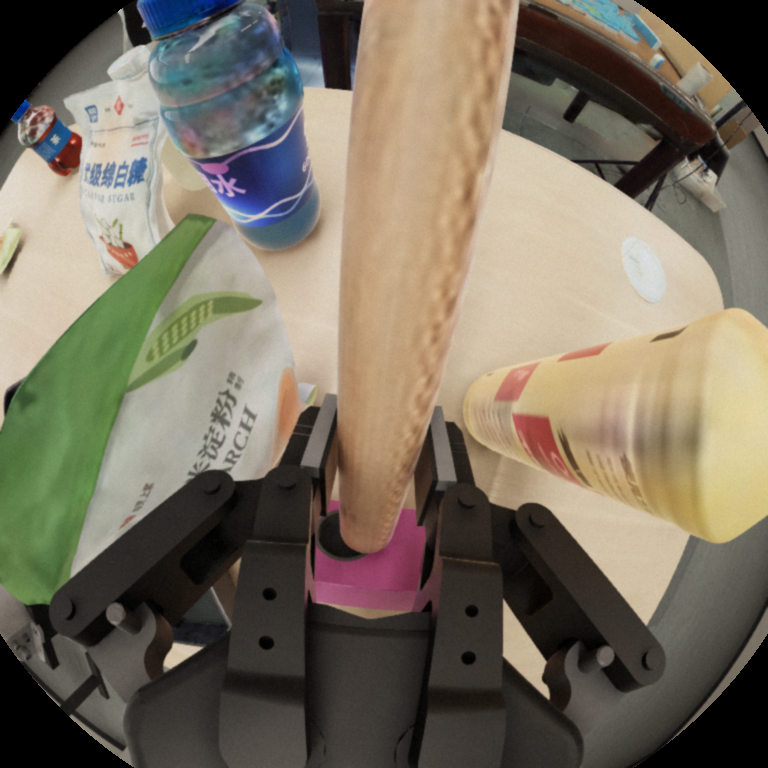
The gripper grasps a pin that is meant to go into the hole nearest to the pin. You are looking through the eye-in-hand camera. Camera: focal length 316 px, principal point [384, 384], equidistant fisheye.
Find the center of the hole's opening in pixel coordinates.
[345, 534]
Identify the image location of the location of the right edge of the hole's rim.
[372, 536]
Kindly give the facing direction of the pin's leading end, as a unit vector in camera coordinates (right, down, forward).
[-0.10, 0.75, 0.66]
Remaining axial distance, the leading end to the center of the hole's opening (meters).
0.0050 m
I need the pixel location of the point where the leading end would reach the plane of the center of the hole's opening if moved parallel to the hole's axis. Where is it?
[365, 534]
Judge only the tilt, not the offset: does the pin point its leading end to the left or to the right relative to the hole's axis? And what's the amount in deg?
Right, 1°
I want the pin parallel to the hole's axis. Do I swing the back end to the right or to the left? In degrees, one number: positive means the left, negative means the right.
-1
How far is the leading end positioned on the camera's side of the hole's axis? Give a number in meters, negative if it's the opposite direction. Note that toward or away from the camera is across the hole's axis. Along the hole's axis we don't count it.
-0.0011
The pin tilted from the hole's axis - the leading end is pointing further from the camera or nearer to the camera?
Further
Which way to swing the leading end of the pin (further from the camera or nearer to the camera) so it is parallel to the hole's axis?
Nearer
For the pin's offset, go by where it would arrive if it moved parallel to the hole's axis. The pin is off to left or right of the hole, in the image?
Right
